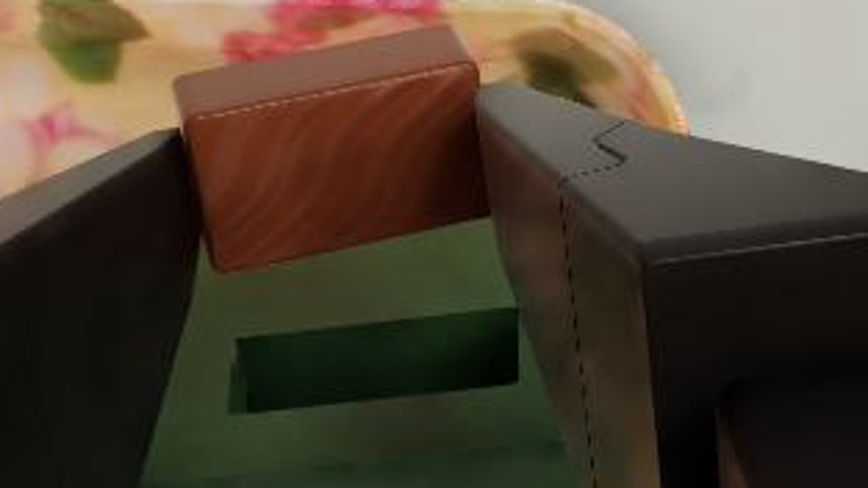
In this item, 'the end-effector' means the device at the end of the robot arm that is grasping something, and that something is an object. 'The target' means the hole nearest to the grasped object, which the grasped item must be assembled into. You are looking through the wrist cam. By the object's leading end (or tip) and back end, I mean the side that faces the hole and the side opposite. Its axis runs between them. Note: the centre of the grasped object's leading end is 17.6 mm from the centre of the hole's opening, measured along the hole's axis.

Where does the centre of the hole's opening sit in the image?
[373, 359]
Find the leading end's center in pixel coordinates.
[351, 233]
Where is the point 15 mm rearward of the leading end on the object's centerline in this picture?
[330, 113]
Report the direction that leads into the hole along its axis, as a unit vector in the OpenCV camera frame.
[0.15, 0.94, 0.30]
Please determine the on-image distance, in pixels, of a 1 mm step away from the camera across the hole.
4.7
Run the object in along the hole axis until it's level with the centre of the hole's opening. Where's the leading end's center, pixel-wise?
[373, 360]
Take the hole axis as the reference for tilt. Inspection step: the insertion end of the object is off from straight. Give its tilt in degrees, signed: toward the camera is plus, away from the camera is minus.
5°
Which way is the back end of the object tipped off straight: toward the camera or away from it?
The back end is tipped away from the camera.
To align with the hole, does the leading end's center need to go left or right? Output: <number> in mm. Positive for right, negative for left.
0.0
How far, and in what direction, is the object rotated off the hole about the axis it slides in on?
12 degrees counterclockwise
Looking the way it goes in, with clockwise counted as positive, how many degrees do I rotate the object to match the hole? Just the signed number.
+12
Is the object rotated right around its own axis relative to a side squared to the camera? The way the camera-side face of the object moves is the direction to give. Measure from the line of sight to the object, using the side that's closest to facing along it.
Yes
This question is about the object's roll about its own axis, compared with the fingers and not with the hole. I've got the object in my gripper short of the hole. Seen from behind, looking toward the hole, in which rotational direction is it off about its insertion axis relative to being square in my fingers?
Counter-clockwise
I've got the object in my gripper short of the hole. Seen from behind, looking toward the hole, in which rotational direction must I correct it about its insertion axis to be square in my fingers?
Clockwise
